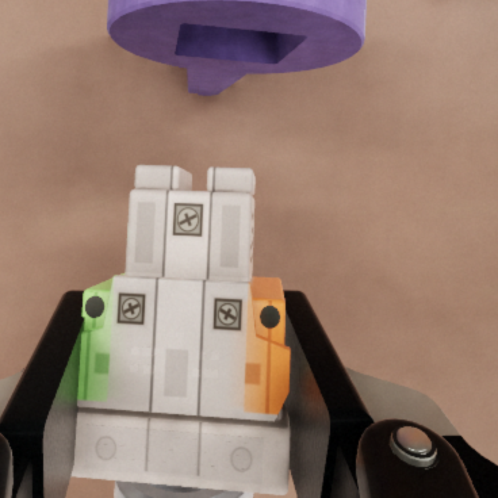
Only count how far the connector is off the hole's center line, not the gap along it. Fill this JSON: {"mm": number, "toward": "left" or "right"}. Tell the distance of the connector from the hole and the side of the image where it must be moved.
{"mm": 6.0, "toward": "right"}

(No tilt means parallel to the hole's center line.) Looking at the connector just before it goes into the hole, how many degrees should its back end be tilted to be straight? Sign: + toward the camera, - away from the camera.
-4.4°
